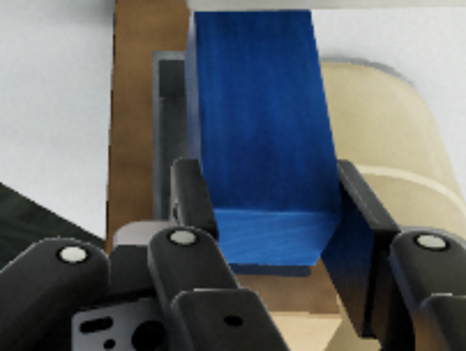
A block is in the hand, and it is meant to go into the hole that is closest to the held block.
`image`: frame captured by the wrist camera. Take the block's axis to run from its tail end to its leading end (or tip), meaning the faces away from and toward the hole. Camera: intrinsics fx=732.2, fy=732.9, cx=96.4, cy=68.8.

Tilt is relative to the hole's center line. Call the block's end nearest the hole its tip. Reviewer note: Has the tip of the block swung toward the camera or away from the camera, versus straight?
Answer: The tip has swung 7° away from the camera.
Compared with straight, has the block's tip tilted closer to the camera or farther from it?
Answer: Farther from the camera.
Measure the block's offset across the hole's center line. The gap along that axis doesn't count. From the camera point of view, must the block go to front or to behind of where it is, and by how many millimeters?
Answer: To behind, 2 mm
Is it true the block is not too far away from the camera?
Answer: Yes
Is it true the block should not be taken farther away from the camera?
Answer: No
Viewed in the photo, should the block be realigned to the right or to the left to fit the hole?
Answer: Left
